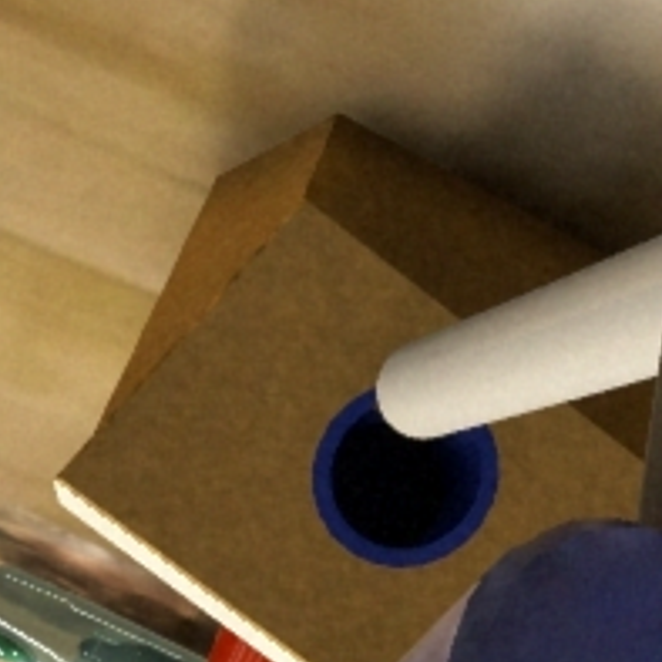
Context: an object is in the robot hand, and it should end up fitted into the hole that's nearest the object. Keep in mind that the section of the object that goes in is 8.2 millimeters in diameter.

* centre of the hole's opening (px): [407, 473]
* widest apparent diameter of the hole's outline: 155 px
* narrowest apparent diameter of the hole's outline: 146 px
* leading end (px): [376, 406]
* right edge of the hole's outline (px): [481, 475]

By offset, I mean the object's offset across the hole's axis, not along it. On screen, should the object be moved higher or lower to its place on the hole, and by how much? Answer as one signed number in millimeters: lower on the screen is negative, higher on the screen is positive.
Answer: -5.6 mm
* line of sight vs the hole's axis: 8°
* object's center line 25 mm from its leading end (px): [457, 377]

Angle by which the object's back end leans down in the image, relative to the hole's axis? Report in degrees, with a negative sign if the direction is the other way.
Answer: 0

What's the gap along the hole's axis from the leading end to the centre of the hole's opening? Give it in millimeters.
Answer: Can't tell exactly from nearly end-on: roughly 0 to 12 mm. A look from the side would settle it.
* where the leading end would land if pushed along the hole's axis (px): [372, 410]

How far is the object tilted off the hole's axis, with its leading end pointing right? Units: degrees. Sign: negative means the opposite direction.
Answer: -8

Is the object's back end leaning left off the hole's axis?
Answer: no
